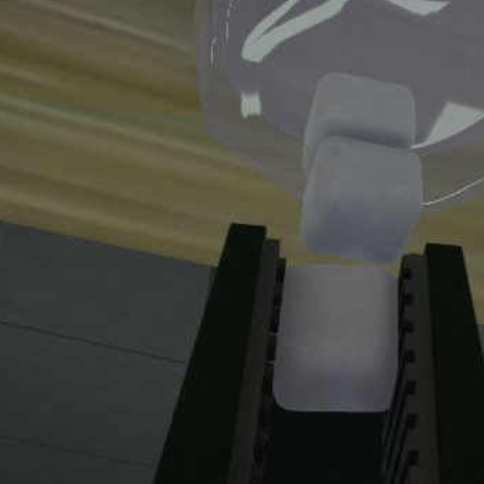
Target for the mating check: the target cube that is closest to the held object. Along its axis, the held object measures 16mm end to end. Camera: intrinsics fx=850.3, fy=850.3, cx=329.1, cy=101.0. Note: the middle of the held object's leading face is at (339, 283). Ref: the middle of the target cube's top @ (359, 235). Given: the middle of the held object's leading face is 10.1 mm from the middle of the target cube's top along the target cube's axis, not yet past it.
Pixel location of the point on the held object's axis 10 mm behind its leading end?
(335, 349)
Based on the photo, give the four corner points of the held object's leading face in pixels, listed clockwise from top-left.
(278, 257), (395, 257), (396, 309), (287, 307)
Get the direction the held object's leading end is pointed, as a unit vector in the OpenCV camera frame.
[0.06, -0.69, 0.72]
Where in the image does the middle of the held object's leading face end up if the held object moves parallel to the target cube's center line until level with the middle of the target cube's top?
(342, 225)
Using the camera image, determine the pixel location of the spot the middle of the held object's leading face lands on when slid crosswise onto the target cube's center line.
(357, 293)
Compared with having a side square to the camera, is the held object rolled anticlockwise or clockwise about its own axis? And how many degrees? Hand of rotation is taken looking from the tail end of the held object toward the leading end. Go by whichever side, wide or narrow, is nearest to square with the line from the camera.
6° anticlockwise
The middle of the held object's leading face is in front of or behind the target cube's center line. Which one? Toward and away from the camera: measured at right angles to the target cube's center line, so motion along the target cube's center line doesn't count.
in front
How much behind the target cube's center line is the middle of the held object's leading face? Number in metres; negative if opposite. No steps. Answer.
-0.0023
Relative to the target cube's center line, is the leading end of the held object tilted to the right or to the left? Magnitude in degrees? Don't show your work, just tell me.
1° right
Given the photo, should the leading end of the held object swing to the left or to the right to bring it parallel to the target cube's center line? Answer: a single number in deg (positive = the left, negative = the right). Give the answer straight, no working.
1
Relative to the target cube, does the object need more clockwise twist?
Yes.
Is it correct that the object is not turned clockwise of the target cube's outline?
Yes
